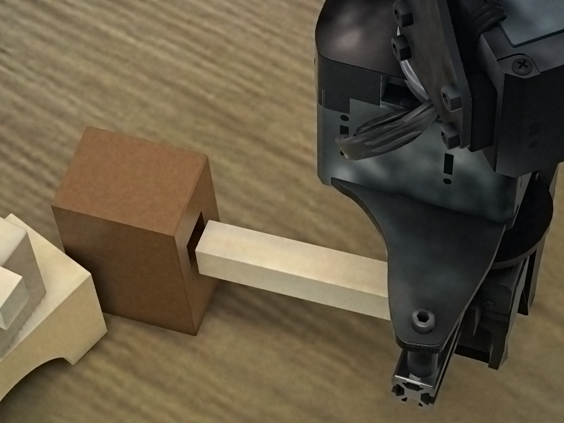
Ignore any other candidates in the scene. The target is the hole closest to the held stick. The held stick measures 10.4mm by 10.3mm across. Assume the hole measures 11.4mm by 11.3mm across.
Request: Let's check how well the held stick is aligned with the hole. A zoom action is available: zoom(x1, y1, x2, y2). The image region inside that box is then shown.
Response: zoom(150, 110, 360, 320)
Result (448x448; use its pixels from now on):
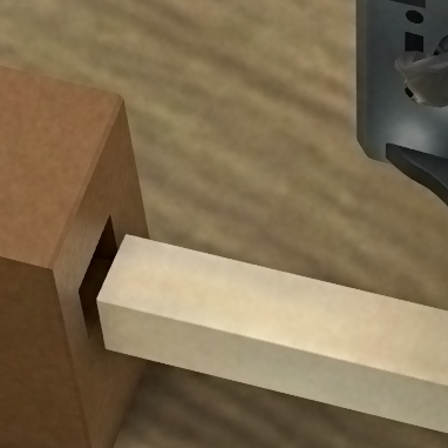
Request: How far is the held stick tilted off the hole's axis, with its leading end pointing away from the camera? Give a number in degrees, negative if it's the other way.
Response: 2
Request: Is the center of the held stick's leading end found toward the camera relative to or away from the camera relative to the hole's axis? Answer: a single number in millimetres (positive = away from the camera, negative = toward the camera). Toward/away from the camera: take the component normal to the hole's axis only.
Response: 3.6
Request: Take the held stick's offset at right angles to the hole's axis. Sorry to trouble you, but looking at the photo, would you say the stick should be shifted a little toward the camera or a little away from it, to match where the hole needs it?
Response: toward
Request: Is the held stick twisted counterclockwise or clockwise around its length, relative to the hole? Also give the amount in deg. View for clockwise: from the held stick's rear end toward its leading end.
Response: Clockwise, 5°
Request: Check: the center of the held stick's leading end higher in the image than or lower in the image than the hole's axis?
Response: Lower
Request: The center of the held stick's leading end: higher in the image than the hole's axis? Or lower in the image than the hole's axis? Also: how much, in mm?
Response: Lower, 1.2 mm
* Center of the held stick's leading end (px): [115, 291]
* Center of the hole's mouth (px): [99, 276]
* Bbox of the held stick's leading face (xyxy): [95, 232, 134, 349]
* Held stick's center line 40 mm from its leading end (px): [430, 367]
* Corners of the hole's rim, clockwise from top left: [110, 213], [120, 263], [88, 340], [78, 290]
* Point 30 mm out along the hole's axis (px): [337, 336]
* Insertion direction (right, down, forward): [-0.94, -0.23, 0.23]
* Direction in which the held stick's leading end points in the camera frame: [-0.94, -0.22, 0.26]
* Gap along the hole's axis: 1.3 mm
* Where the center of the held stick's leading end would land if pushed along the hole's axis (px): [104, 288]
